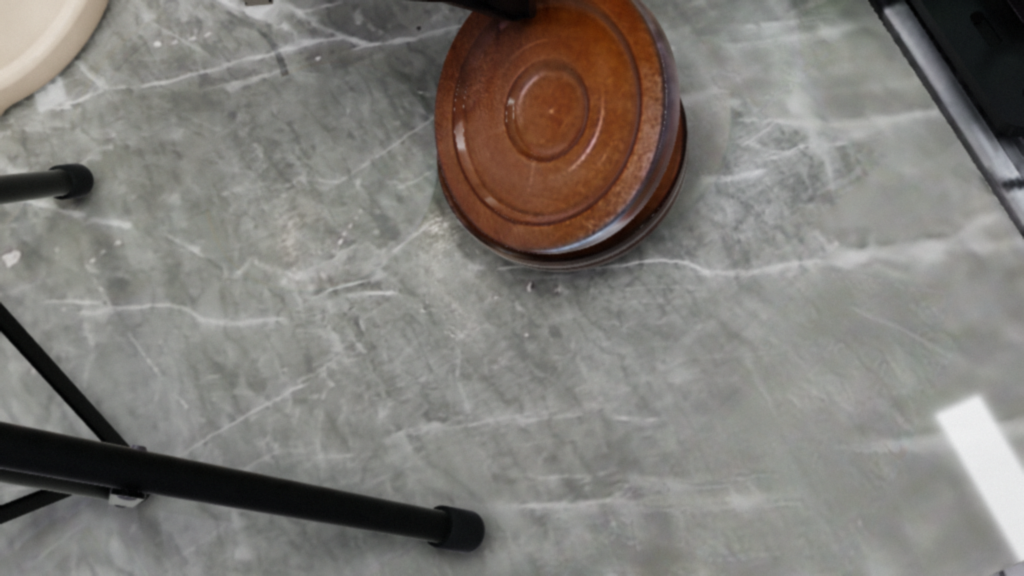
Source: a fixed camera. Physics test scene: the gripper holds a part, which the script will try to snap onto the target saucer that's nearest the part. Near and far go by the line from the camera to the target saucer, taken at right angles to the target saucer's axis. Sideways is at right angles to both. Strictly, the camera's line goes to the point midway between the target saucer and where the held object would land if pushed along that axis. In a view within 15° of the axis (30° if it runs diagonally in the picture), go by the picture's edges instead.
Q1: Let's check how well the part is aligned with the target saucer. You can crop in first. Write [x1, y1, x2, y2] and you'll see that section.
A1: [200, 0, 750, 550]
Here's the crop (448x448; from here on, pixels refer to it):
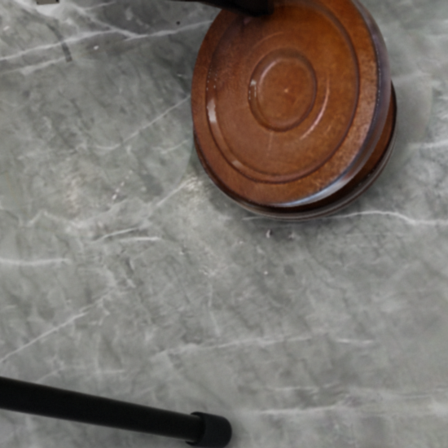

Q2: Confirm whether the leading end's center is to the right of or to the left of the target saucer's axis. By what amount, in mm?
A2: right, 4.4 mm

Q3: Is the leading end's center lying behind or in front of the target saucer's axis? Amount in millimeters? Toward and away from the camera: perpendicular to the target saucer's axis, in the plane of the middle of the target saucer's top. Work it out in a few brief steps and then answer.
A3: Leading end at (291, 92), target saucer at (291, 114)
Gap along the axis ≈ 41.2 mm
Pushed straight on, it lands at (306, 126)
Its miss has a component of 16.6 px toward the viewer
Scale that way ≈ 1.67 px/mm
Offset = 16.6 / 1.67 = 9.9 mm
Answer: in front, 9.9 mm

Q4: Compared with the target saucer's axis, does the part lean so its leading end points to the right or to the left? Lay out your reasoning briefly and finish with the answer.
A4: Leading end at (291, 92)
10 mm back along its center line: (279, 90)
If it were straight, that would be at (287, 83)
The difference has a component of 9.9 px to the left
At about 2.08 px/mm, that's 9.9 / 2.08 = 4.8 mm
Its tail end leans asin(4.8 / 10) = 29° that way, so its leading end points to the right
Answer: right

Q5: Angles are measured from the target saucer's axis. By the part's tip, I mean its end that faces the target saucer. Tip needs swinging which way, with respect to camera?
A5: Toward the camera.

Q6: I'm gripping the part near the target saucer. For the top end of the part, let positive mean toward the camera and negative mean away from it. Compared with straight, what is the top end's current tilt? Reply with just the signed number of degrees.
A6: 6

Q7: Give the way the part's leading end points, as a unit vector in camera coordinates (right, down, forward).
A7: [0.60, -0.03, 0.80]
